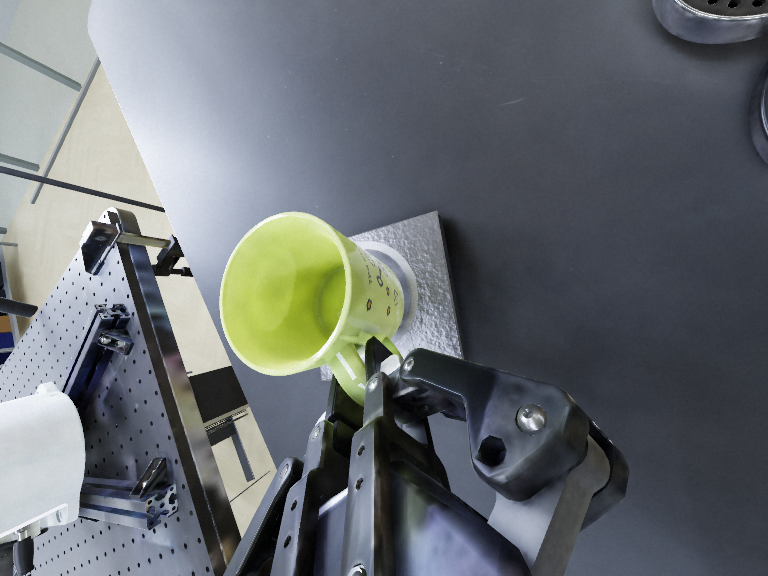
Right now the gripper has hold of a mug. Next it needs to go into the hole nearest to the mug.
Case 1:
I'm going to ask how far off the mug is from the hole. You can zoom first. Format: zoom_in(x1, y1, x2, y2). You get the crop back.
zoom_in(220, 190, 480, 450)
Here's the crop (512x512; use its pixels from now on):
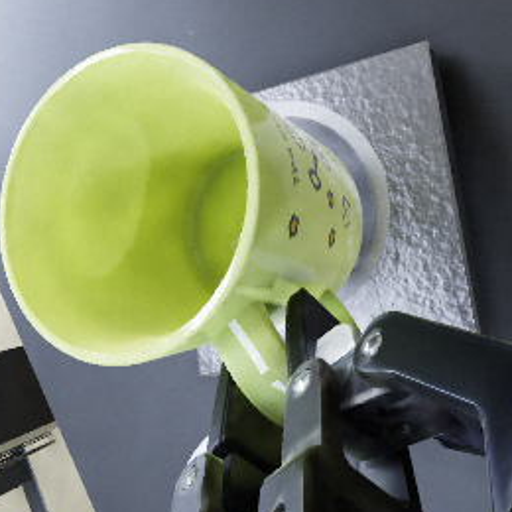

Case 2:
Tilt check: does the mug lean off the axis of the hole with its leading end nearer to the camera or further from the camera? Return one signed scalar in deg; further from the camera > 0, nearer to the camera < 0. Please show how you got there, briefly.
If it were straight, the mug would be seen about 29° from end-on
It's seen about 26° from end-on
Its rear end leans 29 - 26 = 3° nearer to the camera, so its leading end points further from the camera
=> 3

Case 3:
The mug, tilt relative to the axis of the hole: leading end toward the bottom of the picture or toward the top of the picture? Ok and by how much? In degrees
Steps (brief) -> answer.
Leading end at (272, 225)
50 mm back along its center line: (209, 214)
If it were straight, that would be at (203, 229)
The difference has a component of 15.7 px toward the top of the picture
At about 2.87 px/mm, that's 15.7 / 2.87 = 5.5 mm
Its rear end leans asin(5.5 / 50) = 6° that way, so its leading end points toward the bottom of the picture
=> down, 6 degrees

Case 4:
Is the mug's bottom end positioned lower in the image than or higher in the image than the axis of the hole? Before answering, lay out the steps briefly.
Leading end at (272, 225), hole at (284, 209)
Gap along the axis ≈ 7.6 mm
Pushed straight in, it lands at (280, 225)
Its miss has a component of 15.9 px toward the bottom of the picture
Scale that way ≈ 2.21 px/mm
Offset = 15.9 / 2.21 = 7.2 mm
=> lower

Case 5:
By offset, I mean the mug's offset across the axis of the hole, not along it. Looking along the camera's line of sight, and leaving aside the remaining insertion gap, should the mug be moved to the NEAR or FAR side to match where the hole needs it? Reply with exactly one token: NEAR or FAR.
NEAR
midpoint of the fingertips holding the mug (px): (285, 341)
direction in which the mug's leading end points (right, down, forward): [0.35, 0.14, 0.93]
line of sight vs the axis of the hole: 27 degrees
